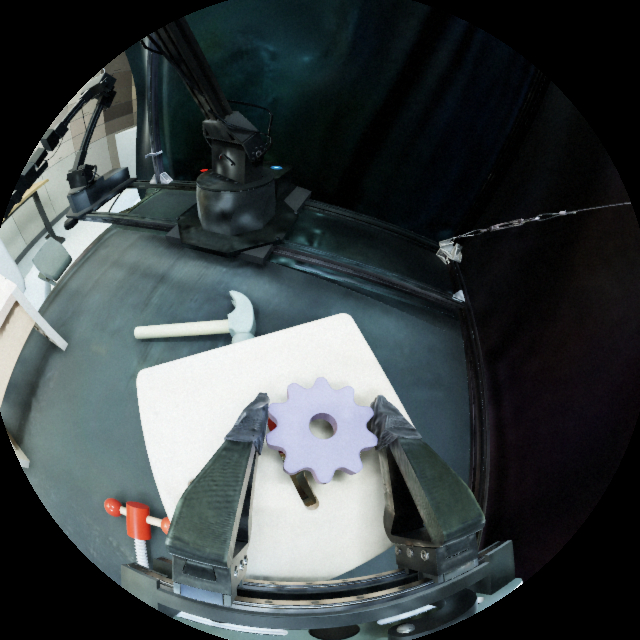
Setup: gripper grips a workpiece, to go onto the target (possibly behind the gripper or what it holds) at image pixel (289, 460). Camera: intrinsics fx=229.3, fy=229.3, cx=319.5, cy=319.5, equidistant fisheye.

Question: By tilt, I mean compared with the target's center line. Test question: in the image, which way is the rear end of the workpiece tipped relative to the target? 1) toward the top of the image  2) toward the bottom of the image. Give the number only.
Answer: 1
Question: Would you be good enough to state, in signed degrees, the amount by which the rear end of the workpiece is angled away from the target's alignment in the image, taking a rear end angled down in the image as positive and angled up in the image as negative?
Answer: -10°
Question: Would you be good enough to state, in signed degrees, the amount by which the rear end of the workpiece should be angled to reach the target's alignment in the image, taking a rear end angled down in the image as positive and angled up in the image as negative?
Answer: +10°
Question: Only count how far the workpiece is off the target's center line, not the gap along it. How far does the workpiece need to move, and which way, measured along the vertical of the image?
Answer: 15.3 mm toward the bottom
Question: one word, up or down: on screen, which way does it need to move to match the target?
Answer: down
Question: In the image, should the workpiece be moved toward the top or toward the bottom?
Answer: Bottom
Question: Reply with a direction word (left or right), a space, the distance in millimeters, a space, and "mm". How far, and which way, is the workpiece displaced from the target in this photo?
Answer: right 14.5 mm
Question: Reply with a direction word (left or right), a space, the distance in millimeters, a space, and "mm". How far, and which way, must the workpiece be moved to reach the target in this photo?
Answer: left 14.5 mm
